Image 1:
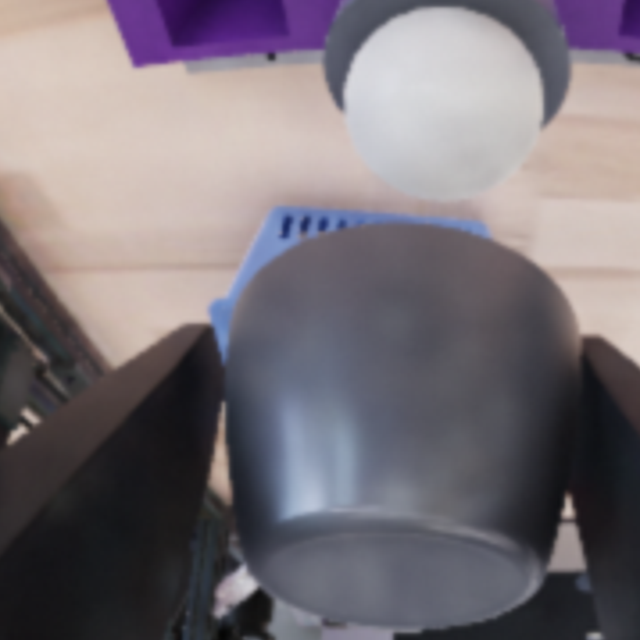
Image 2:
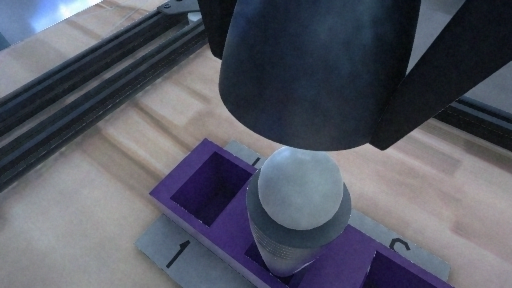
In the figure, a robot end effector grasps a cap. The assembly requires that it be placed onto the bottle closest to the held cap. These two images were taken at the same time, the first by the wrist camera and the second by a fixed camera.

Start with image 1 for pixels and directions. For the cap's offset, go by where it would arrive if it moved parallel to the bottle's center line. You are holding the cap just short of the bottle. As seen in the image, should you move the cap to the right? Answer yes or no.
Yes
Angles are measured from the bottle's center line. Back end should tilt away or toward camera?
away
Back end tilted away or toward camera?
toward
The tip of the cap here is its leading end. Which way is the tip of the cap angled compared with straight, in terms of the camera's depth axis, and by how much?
Away from the camera, 11°
